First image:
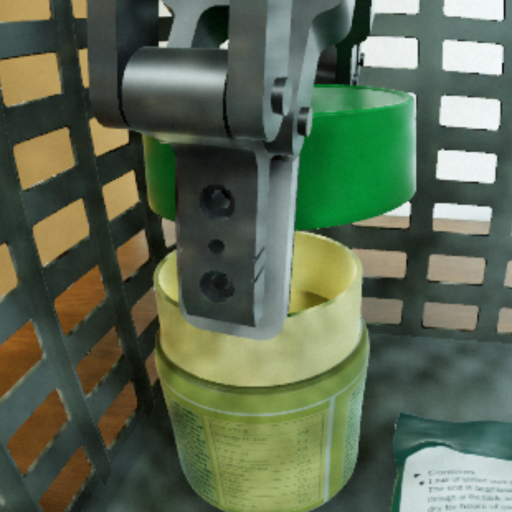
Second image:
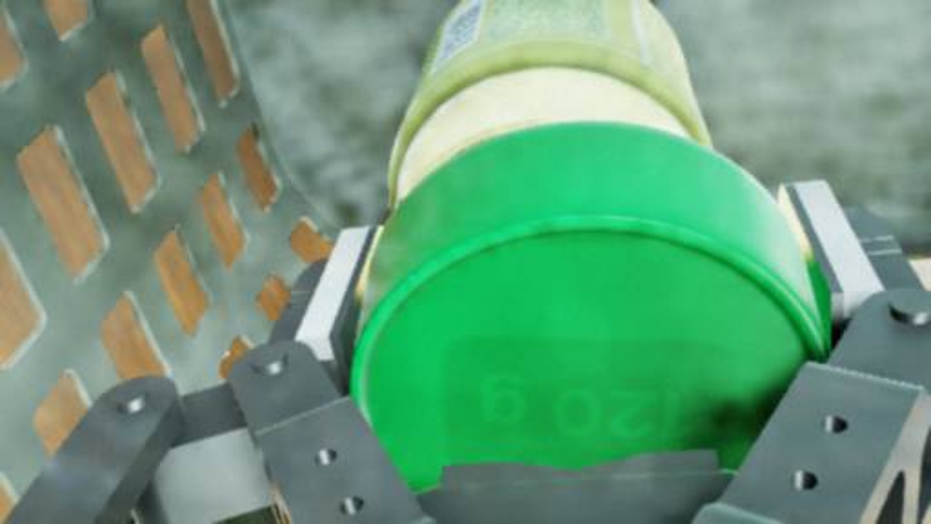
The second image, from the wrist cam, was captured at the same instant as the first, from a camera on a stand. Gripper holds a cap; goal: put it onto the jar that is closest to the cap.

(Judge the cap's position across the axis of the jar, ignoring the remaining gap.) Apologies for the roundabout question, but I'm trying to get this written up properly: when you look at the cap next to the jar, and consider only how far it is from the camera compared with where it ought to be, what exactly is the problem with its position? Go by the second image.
It's too close to the camera
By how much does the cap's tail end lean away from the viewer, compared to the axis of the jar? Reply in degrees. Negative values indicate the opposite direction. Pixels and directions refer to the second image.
2
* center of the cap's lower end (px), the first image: (281, 184)
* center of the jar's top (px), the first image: (257, 266)
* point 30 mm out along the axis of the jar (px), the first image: (253, 166)
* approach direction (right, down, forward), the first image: [0.01, 0.91, 0.42]
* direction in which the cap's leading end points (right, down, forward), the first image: [0.04, 0.91, 0.42]
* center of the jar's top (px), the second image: (548, 267)
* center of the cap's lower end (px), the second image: (581, 312)
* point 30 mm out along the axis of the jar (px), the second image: (545, 373)
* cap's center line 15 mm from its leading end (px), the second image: (584, 378)
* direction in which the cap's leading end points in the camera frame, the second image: [0.07, -0.59, 0.80]
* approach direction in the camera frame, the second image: [0.08, -0.57, 0.82]
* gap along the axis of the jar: 27.4 mm
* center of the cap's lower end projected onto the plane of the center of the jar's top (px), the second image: (579, 220)
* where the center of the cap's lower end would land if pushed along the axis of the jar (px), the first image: (284, 279)
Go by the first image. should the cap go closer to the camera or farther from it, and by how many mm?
farther from the camera, 9.2 mm
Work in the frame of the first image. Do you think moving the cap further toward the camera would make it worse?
Yes
